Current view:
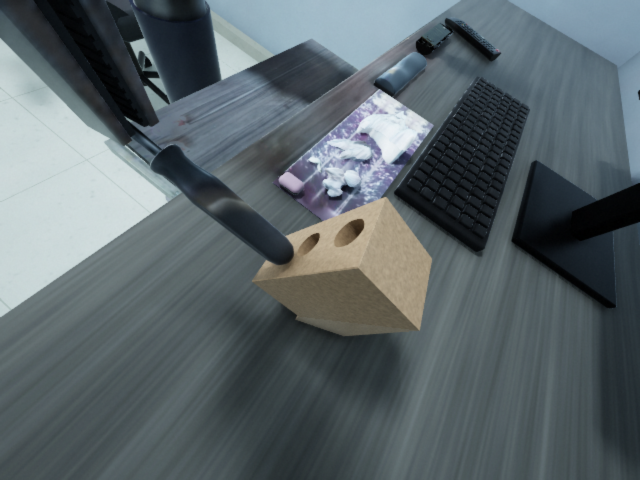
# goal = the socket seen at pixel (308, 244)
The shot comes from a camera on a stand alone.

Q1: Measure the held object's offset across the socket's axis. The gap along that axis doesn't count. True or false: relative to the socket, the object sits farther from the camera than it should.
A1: True

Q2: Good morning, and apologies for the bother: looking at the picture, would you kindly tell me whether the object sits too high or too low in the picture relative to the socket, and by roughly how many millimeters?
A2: Too low, by 15.2 mm

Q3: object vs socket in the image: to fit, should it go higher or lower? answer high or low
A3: high

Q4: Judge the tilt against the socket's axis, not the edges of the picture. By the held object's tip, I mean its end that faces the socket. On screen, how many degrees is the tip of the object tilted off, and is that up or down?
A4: 2°, up

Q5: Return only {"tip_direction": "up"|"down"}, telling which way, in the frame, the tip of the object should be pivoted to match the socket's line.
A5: {"tip_direction": "down"}

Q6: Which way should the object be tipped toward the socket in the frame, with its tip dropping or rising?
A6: dropping
